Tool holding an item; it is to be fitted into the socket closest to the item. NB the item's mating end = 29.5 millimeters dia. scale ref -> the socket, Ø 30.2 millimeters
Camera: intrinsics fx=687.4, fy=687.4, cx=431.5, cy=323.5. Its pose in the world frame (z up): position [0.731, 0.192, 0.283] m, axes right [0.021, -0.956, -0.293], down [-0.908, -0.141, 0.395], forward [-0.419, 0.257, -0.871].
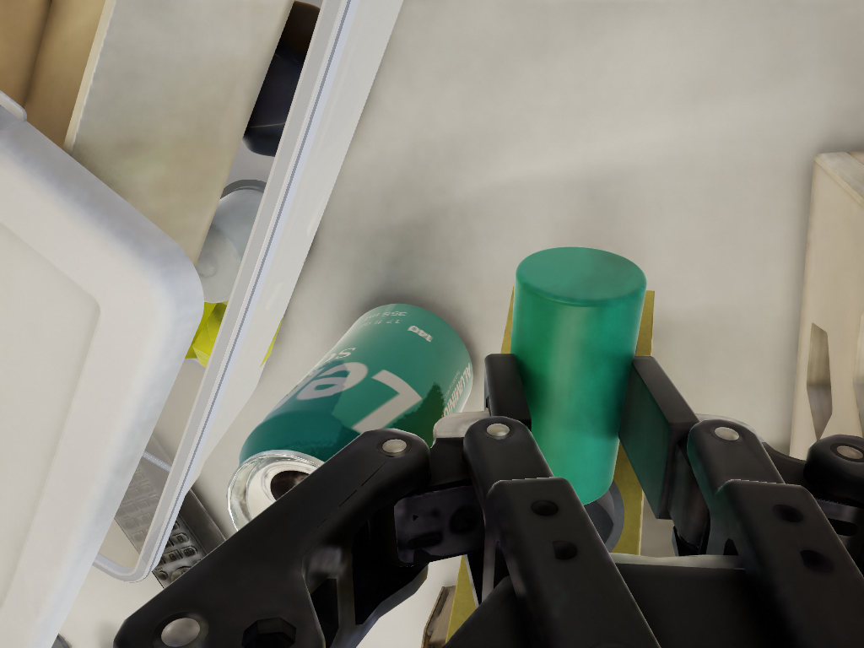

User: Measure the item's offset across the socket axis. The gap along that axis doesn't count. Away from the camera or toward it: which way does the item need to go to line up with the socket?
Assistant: toward
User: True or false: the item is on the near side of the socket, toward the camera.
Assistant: False
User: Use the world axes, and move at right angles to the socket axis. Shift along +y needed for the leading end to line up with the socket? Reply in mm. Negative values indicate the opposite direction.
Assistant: -0.2
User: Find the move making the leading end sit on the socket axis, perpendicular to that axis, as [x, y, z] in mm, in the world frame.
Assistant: [-3.0, -0.2, 4.4]
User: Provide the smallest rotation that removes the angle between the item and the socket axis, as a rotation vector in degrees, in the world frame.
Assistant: [-1, -28, 6]
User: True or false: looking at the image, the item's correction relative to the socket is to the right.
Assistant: False
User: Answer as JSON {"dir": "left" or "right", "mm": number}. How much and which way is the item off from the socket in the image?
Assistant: {"dir": "right", "mm": 2.0}
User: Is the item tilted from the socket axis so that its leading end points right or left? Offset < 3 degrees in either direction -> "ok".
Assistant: Left
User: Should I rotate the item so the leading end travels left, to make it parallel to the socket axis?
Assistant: No
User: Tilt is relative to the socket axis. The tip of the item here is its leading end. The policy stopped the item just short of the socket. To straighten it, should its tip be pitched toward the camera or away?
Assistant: Its tip should be pitched away from the camera.
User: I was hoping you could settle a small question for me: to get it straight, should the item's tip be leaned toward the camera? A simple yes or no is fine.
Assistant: No
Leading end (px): (557, 469)
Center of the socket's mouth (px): (560, 510)
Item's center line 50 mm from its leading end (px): (575, 308)
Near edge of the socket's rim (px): (573, 563)
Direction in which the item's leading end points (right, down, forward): [0.01, 0.86, 0.51]
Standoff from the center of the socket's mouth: 18.5 mm
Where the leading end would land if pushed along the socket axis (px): (563, 492)
